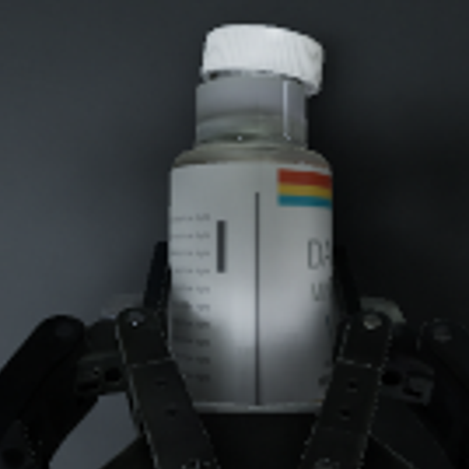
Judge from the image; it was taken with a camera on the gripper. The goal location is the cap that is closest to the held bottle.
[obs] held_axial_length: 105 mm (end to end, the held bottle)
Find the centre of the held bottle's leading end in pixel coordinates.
[251, 90]
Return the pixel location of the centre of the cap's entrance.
[260, 83]
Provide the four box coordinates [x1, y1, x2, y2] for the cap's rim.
[208, 70, 312, 95]
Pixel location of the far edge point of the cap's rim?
[258, 94]
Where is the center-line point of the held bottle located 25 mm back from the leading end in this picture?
[250, 167]
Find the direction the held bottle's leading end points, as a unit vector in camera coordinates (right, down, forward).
[0.00, -0.99, 0.17]
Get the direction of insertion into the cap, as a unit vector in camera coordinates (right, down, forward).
[0.12, -0.98, 0.12]
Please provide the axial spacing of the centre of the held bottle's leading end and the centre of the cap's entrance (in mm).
4 mm
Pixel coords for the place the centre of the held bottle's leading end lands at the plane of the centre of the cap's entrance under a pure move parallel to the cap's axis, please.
[253, 78]
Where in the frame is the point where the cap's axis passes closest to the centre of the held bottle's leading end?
[258, 95]
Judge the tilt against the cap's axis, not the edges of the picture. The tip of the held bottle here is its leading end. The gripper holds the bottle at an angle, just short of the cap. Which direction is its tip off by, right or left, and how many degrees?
Left, 7 degrees
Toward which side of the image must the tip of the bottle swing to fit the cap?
Right
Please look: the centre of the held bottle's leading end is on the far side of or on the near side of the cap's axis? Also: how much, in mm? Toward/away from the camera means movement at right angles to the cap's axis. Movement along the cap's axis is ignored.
Unclear from this view: somewhere between 13 mm to the near side and 10 mm to the far side. A closer look or another angle would help.
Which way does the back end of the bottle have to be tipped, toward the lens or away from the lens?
Away from the lens
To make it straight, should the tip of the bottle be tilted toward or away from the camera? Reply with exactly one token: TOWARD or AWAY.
TOWARD
